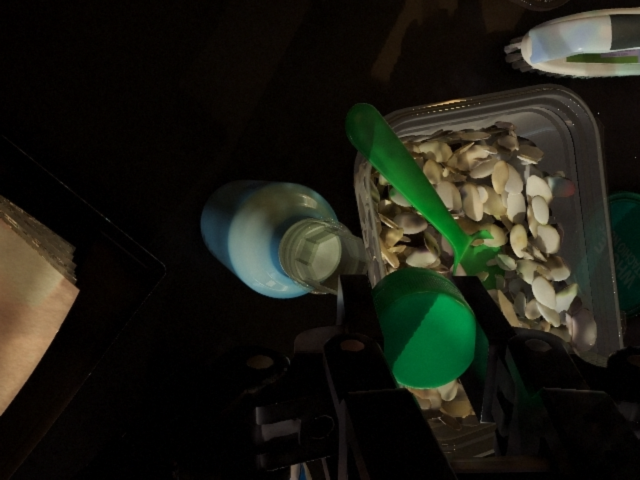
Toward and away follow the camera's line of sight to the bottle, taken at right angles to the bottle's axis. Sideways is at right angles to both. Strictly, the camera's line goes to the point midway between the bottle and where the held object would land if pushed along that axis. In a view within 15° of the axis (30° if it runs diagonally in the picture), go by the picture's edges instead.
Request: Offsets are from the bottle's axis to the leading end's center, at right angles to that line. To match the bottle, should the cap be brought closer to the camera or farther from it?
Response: Closer
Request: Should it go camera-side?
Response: Yes.
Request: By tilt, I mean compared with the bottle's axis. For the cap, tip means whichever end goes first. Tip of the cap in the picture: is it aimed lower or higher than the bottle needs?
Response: higher
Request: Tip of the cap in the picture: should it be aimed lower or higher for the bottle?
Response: lower
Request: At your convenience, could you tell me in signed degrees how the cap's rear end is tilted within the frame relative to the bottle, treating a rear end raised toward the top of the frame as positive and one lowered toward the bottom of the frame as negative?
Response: -14°
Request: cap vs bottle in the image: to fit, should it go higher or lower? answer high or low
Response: high
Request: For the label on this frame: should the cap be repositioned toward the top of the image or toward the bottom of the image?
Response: Top
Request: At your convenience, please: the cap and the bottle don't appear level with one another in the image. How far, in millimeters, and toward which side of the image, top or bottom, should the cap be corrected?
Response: Toward the top, 4.3 mm
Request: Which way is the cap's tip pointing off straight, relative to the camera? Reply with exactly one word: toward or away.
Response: away
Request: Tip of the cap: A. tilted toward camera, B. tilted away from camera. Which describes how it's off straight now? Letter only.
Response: B
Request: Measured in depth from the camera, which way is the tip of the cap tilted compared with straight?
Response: Away from the camera
